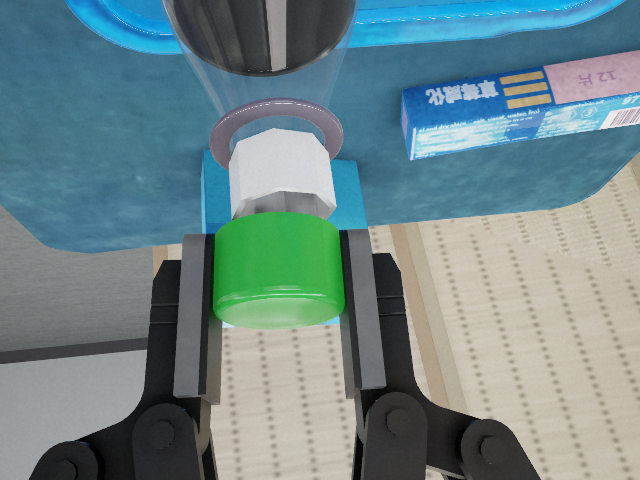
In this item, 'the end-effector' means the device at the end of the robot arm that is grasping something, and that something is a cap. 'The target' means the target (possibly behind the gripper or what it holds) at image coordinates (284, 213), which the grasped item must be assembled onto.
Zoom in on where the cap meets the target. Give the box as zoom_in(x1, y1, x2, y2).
zoom_in(180, 160, 370, 350)
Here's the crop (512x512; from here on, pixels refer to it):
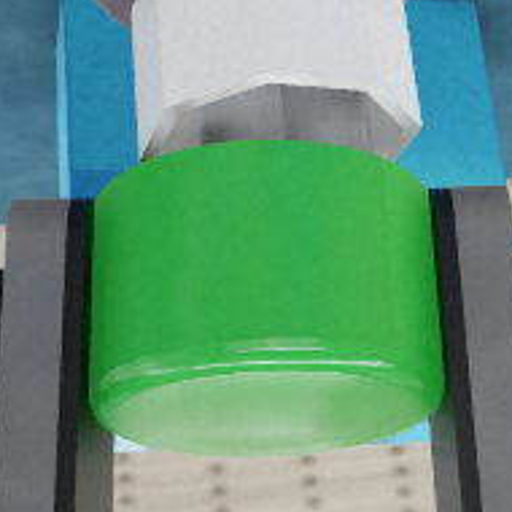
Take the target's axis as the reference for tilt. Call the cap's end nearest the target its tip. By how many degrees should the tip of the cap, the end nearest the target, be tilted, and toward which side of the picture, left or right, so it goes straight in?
3° to the left
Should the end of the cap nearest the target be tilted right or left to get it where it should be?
left
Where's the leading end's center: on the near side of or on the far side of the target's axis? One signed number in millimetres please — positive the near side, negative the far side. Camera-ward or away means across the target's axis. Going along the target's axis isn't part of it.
-5
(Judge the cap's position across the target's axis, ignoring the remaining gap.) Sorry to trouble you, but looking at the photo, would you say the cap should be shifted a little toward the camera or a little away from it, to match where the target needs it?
toward
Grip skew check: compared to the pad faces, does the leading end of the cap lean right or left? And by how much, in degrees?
0°
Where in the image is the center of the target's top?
(281, 144)
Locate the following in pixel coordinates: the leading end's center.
(263, 215)
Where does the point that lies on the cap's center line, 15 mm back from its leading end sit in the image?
(268, 372)
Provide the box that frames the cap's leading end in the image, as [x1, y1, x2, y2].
[93, 139, 430, 276]
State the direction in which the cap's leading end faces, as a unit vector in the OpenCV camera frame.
[-0.06, -0.91, 0.40]
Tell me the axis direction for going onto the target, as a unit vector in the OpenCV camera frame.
[-0.12, -0.90, 0.41]
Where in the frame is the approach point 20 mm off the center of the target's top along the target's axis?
(302, 355)
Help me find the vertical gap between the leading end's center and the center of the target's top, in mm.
4 mm
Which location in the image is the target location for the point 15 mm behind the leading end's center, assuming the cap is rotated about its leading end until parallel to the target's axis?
(278, 370)
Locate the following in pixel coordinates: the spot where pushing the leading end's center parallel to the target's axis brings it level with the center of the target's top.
(259, 173)
